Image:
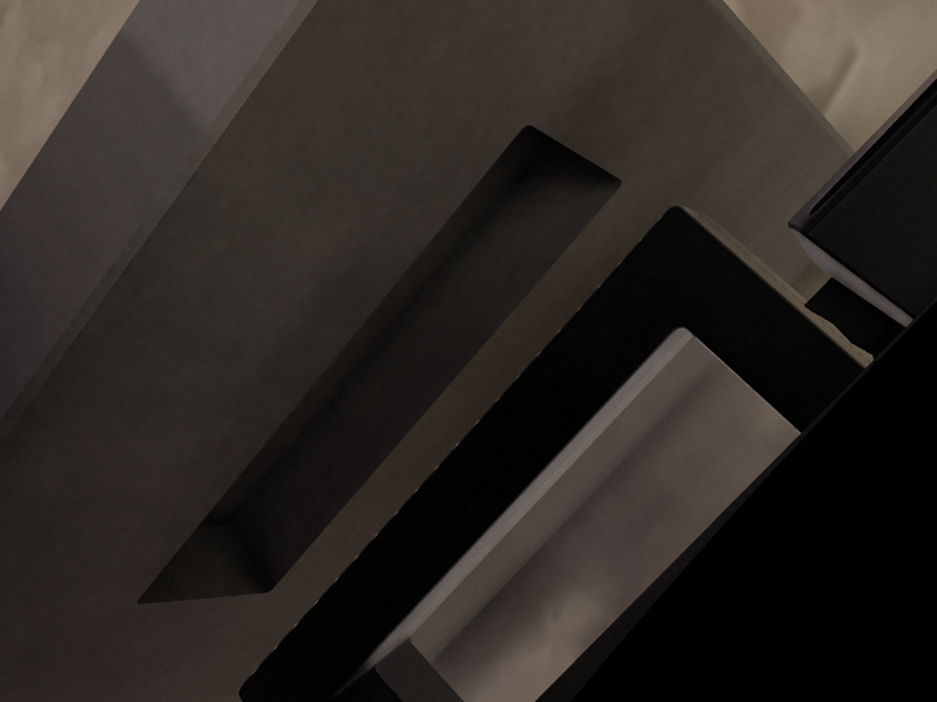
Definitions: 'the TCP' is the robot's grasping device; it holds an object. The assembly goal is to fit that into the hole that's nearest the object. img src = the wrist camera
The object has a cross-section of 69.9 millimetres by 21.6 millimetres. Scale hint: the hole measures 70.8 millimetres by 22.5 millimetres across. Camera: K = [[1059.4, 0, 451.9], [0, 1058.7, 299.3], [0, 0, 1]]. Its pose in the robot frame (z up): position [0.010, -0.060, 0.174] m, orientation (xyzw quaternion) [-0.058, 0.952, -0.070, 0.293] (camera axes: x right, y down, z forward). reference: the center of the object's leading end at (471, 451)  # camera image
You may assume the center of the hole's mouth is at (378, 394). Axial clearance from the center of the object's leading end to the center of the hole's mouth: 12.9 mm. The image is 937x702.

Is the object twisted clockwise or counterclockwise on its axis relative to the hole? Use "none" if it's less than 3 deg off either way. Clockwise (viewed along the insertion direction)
none

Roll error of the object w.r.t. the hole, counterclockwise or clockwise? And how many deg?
Clockwise, 1 deg

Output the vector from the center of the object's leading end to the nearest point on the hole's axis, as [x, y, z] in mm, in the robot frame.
[2.5, 3.3, 1.4]

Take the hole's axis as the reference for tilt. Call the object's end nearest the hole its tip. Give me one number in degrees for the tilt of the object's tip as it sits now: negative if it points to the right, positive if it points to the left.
+7°

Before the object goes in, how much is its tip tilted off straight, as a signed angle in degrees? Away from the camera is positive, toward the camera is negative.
-15°

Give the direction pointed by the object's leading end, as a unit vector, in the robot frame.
[0.76, -0.59, 0.29]

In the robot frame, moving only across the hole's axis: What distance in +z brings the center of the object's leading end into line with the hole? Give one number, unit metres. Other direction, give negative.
0.001
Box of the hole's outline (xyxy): [133, 122, 624, 604]
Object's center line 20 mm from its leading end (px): (605, 588)
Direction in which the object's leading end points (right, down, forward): [-0.69, -0.68, 0.25]
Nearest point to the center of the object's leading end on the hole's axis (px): (440, 477)
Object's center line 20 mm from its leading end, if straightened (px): (586, 598)
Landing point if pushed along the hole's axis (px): (407, 369)
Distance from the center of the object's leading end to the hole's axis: 0.004 m
